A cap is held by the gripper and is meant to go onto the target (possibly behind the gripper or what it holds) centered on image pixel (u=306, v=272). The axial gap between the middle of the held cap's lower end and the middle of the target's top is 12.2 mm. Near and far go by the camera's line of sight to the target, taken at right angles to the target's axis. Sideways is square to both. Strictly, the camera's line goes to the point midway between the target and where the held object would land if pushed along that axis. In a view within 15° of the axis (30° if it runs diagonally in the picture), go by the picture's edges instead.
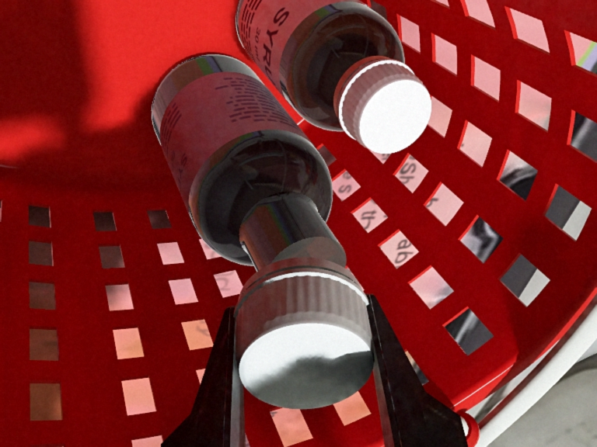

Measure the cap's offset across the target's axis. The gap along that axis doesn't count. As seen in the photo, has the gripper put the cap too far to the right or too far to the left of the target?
It has put it too far to the left.
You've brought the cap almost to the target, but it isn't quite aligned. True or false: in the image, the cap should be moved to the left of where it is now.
False
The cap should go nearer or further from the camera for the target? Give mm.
Further, 5 mm.
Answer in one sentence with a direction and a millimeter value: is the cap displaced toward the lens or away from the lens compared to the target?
It is displaced 5 mm toward the lens.
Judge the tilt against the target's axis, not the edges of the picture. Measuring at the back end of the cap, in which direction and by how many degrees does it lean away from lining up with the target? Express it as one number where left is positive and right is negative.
+16.8°
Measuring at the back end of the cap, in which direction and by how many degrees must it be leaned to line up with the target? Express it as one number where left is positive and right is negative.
-16.8°
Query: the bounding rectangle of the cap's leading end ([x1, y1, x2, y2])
[237, 255, 363, 344]
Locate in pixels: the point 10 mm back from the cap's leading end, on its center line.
[303, 336]
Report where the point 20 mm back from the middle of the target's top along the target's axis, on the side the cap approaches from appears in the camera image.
[339, 328]
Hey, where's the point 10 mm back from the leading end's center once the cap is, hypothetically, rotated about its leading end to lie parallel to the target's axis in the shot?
[317, 333]
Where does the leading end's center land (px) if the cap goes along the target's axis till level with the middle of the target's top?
[282, 269]
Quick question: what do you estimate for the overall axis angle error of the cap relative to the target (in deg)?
17.8
